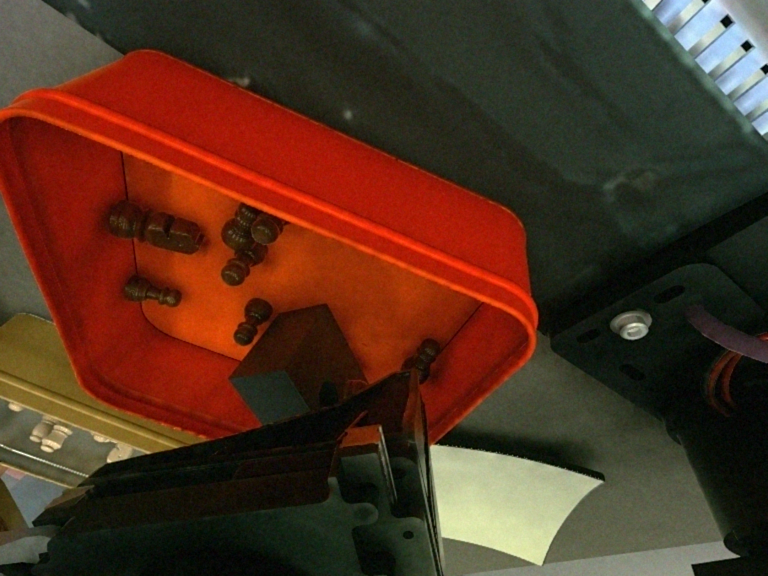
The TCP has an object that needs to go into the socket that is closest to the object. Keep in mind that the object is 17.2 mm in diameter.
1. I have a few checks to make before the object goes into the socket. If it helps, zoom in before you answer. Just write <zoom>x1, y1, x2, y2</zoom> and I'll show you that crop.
<zoom>280, 360, 380, 460</zoom>
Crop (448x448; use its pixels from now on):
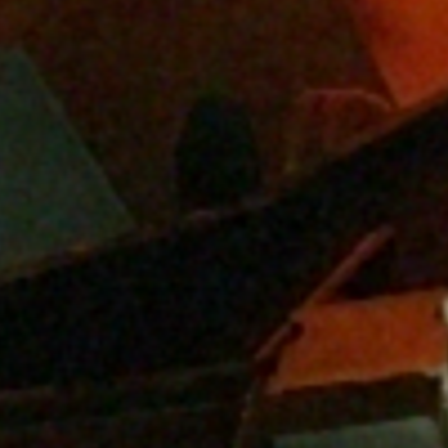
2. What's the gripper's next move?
Tilt the object's back end 3.1° toward the top of the picture and 6.0° toward the viewer, pivoting on its leading end. Shift the object 0.5 mm toward the top of the picture. Then guide it straight in.
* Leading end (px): (309, 169)
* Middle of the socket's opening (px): (220, 174)
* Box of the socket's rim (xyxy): [175, 93, 261, 256]
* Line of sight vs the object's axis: 66.5°
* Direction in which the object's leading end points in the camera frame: [-0.95, 0.12, 0.29]
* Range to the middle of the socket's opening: 20.7 cm
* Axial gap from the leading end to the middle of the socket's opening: 12.1 mm
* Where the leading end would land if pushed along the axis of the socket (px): (218, 178)
